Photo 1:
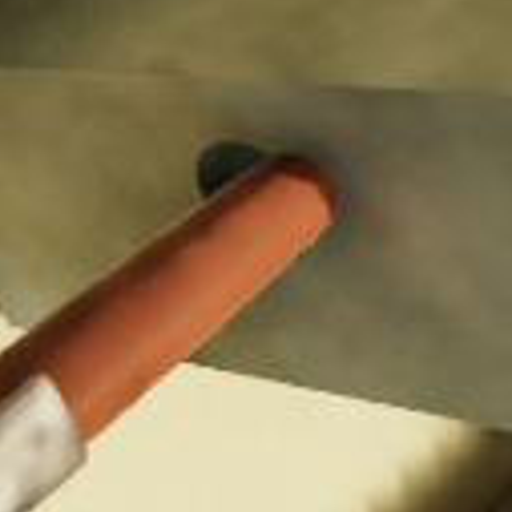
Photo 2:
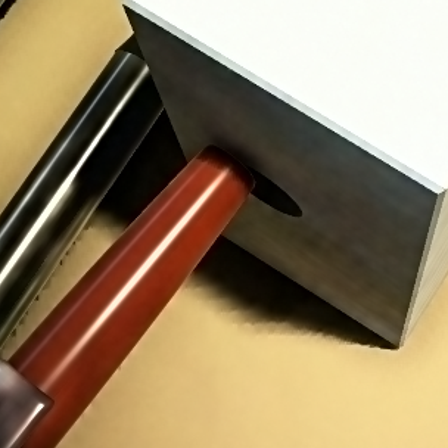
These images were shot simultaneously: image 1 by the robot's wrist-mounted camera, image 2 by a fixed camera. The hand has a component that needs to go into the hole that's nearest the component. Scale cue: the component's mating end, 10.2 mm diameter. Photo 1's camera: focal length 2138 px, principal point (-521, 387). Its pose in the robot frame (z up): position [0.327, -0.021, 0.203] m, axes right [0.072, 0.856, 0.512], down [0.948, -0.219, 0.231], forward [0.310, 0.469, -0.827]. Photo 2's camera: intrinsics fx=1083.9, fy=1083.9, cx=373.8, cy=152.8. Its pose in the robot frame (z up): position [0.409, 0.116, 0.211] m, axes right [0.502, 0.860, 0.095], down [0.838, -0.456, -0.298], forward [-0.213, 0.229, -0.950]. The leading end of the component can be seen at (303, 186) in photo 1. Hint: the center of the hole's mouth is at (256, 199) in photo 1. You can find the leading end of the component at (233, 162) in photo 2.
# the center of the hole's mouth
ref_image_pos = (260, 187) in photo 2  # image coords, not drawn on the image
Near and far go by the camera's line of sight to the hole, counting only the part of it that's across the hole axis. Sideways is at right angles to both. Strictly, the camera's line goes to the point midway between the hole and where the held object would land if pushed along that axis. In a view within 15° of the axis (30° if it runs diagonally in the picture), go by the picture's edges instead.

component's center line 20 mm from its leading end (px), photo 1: (146, 314)
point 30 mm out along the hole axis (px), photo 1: (39, 408)
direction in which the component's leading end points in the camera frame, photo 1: [0.77, -0.57, 0.29]
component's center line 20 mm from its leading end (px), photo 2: (126, 290)
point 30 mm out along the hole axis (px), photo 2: (119, 385)
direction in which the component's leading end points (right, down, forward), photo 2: [0.60, -0.76, 0.27]
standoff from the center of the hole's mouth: 0.8 mm
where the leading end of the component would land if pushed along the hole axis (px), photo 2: (237, 157)
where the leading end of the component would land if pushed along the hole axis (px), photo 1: (309, 180)

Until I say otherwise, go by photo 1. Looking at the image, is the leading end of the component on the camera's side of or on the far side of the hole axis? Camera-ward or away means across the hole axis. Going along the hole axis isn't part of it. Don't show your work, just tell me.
camera's side

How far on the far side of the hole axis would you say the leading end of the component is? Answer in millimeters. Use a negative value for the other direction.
-7.4

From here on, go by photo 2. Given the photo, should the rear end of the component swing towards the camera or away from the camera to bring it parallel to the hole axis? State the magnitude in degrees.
2° towards

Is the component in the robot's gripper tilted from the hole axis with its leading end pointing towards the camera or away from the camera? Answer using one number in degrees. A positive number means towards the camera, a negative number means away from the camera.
2
